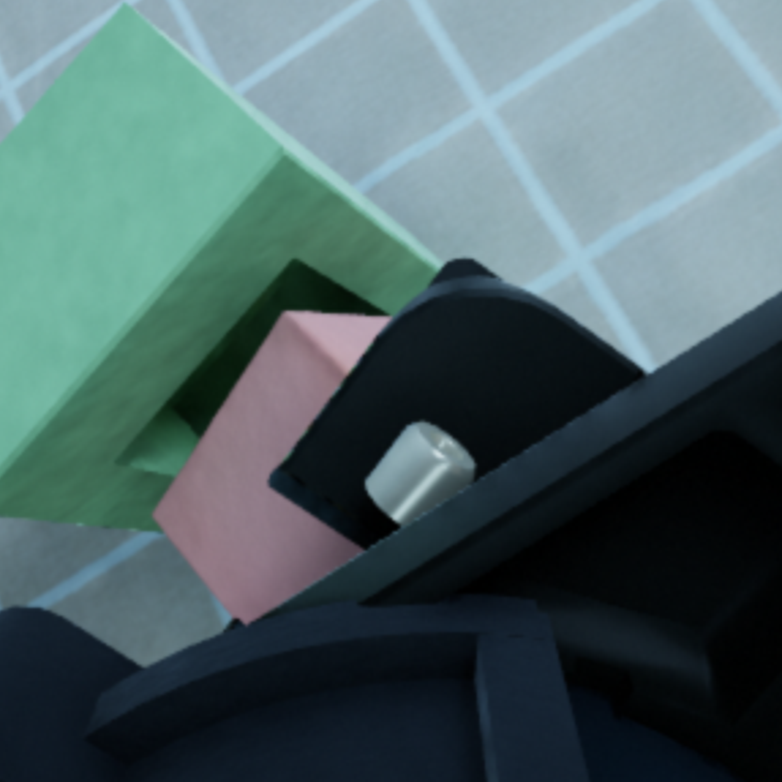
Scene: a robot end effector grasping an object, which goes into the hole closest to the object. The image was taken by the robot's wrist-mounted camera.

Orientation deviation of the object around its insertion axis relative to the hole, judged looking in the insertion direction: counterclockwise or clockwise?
counterclockwise
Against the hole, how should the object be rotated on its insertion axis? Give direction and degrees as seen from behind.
Clockwise 15°
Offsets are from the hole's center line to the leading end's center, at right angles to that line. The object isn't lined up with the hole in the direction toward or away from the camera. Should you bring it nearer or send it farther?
Farther
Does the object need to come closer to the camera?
No.
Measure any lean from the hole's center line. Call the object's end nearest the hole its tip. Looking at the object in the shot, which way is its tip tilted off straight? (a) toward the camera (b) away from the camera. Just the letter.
b
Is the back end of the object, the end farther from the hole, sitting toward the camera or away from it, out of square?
Toward the camera
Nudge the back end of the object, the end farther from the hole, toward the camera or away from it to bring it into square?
Away from it
